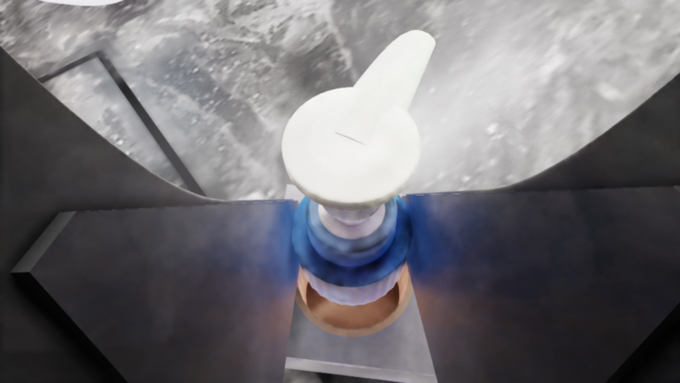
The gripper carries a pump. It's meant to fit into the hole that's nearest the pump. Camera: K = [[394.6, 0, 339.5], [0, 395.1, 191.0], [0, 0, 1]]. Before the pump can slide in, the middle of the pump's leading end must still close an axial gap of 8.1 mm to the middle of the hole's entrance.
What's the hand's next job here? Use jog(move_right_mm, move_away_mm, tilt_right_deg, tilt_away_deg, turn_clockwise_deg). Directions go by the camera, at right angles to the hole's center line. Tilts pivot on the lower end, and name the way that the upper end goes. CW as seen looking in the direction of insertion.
jog(0.0, -2.9, 0, 0, 0)
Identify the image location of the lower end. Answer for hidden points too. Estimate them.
(352,253)
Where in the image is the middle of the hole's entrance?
(352,271)
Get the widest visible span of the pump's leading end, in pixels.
104
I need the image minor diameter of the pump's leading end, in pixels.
98
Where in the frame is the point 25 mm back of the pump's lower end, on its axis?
(352,218)
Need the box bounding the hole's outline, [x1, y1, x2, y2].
[297, 221, 408, 329]
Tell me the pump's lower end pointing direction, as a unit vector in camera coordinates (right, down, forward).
[0.03, 0.47, 0.88]
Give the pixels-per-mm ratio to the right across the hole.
3.3
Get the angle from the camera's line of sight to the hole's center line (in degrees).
17
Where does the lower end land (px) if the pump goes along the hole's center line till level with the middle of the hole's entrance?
(352,262)
